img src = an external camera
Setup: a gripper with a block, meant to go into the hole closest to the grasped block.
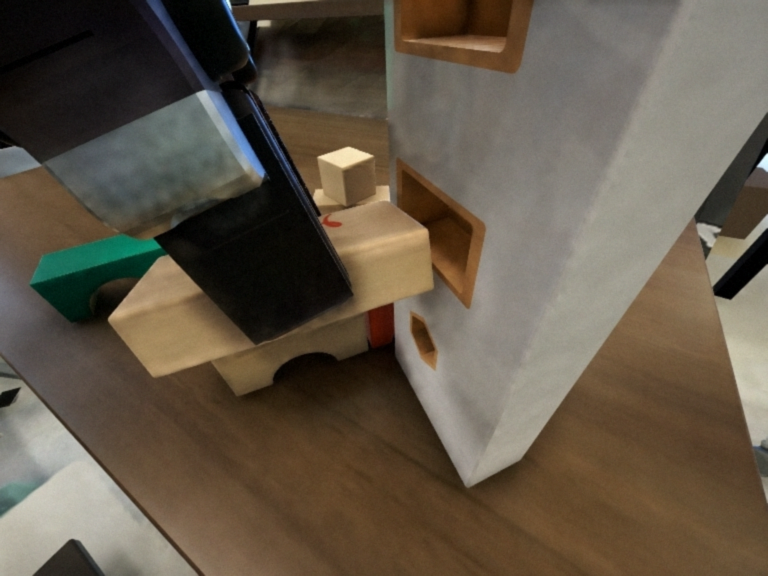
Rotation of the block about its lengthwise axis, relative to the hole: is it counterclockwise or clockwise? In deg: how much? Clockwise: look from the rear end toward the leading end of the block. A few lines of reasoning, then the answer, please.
Across its leading end, its midline runs from (404, 210) to (412, 265)
Matched to the hole, that would run from (407, 213) to (409, 262)
So it's rolled about 12° counterclockwise
=> 12° counterclockwise
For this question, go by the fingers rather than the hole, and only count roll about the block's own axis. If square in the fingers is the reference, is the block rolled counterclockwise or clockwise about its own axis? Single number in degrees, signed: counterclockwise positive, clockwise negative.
3
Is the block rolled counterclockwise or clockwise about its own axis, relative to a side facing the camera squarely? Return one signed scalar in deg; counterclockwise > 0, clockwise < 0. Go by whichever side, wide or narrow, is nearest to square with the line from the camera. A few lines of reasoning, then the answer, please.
Across its leading end, its midline runs from (404, 210) to (412, 265)
Square to the camera, that would run from (400, 210) to (416, 268)
So it's rolled about 24° clockwise
=> -24
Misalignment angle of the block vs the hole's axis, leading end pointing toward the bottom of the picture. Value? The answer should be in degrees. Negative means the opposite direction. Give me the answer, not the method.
-1
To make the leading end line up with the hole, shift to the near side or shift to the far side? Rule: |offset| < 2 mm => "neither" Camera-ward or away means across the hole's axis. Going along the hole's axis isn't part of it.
near side
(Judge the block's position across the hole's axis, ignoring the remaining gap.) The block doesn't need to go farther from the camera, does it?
No, it doesn't.
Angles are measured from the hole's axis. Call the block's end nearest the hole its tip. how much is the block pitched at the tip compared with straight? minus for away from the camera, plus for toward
+5°
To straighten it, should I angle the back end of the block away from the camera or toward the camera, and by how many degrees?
Toward the camera, 5 degrees
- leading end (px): (408, 239)
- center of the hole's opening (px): (429, 227)
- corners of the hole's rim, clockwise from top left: (401, 168), (473, 225), (461, 295), (402, 228)
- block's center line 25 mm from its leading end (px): (312, 267)
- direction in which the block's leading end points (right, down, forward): [0.94, -0.29, 0.17]
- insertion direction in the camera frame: [0.92, -0.29, 0.26]
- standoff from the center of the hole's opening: 3.5 mm
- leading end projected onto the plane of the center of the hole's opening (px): (420, 236)
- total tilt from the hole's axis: 5°
